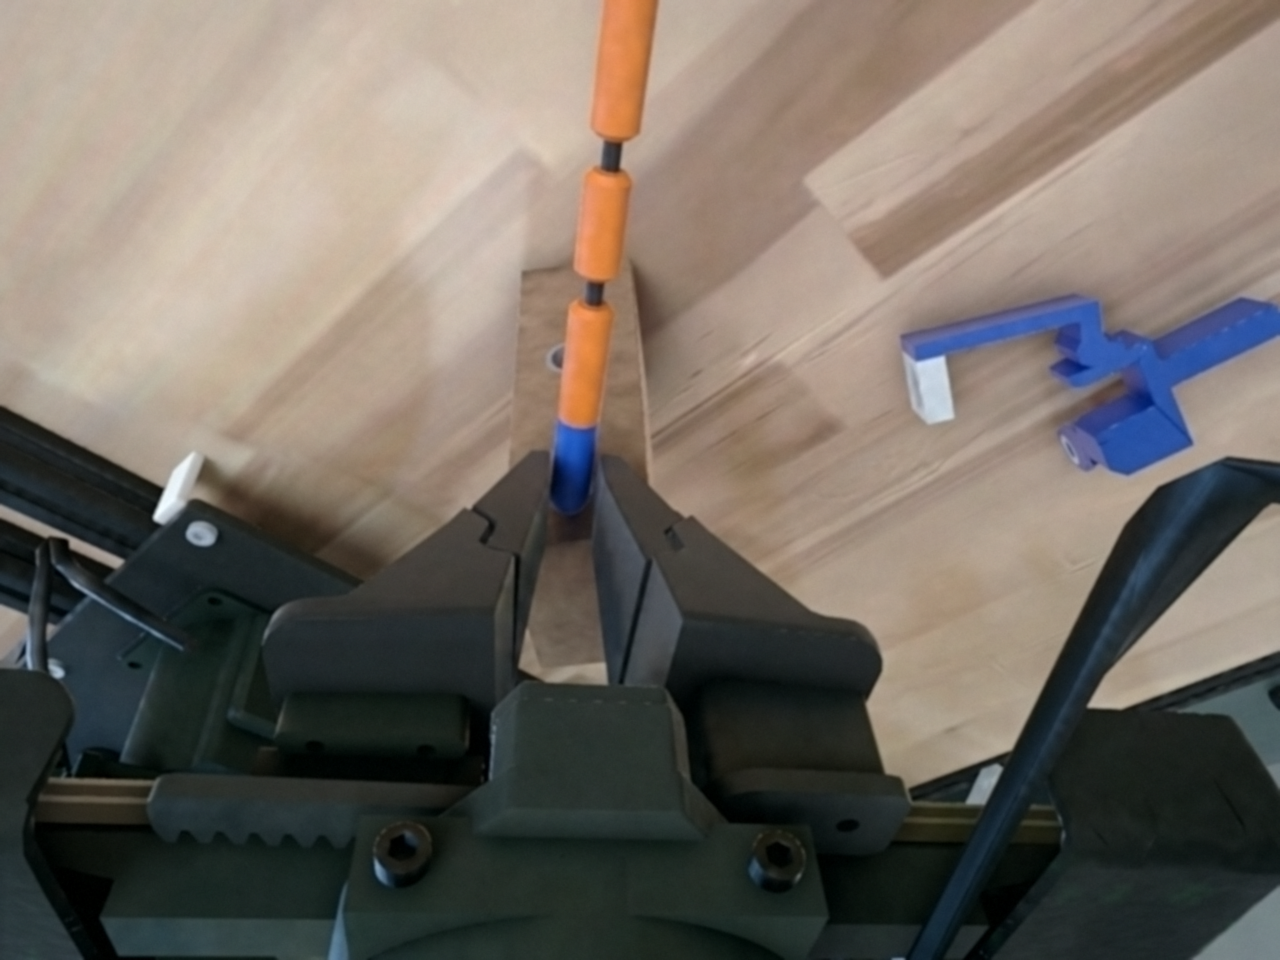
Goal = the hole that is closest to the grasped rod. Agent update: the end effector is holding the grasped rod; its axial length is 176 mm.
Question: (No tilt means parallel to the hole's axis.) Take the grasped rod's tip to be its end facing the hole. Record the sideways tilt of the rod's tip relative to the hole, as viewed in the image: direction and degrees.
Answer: Left, 15.3°

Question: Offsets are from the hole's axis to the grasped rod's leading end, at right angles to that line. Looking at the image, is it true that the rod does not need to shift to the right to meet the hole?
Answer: No

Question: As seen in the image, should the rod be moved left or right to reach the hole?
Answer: Right

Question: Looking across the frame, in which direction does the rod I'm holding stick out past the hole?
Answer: To the left.

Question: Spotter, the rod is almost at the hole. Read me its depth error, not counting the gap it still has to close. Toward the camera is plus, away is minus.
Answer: +6.8 mm

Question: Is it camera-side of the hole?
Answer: Yes.

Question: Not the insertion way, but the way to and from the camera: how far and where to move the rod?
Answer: 6.8 mm farther from the camera

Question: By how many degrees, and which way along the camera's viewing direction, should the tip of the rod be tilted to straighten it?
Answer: 5.9° away from the camera

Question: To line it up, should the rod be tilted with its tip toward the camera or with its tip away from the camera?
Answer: Tilt it 5.9° with its tip away from the camera.

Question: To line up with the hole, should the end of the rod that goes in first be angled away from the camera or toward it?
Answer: away
